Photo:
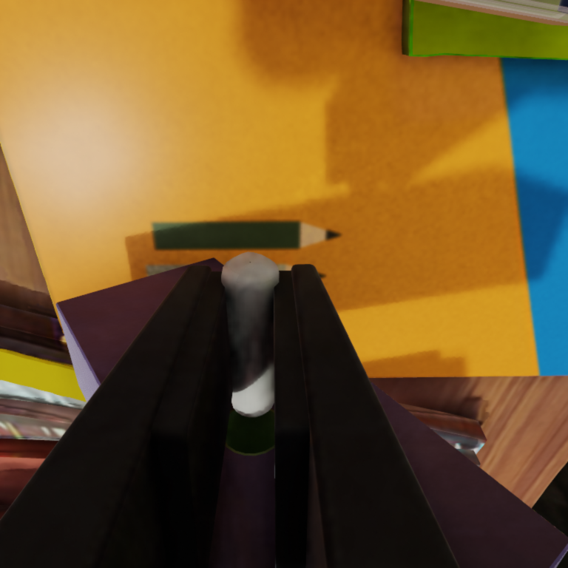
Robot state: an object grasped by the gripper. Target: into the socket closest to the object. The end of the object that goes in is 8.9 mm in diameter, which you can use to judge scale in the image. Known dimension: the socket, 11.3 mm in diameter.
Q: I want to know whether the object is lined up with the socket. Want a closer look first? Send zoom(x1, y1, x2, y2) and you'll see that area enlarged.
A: zoom(90, 280, 340, 530)
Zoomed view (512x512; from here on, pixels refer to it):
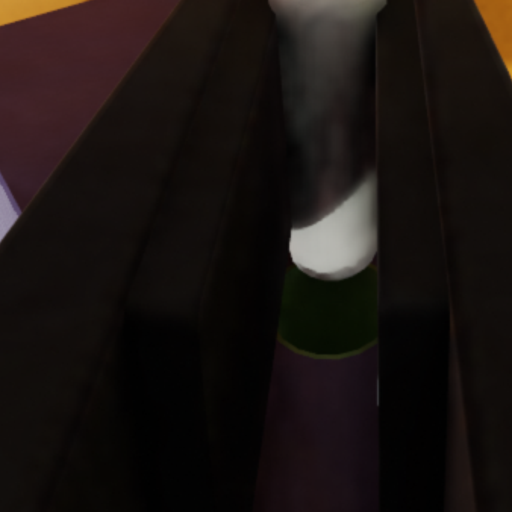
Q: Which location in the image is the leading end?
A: (333, 255)
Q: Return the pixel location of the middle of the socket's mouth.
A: (331, 303)
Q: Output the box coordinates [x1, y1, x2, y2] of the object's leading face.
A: [290, 223, 376, 290]
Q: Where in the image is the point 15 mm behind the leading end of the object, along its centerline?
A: (331, 133)
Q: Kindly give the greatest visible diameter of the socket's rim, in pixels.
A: 123
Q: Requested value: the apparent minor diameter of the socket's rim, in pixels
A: 97
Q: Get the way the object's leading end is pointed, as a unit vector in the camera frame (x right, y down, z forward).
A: [-0.03, 0.85, 0.53]
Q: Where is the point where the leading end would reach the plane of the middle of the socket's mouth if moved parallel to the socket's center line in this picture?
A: (333, 274)
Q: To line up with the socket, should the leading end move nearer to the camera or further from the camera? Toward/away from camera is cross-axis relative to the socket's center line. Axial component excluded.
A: Nearer
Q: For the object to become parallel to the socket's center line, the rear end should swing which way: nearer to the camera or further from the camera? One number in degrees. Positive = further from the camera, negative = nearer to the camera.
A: 1
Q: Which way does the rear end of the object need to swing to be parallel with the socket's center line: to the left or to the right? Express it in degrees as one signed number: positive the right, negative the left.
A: 0
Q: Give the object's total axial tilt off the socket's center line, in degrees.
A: 1
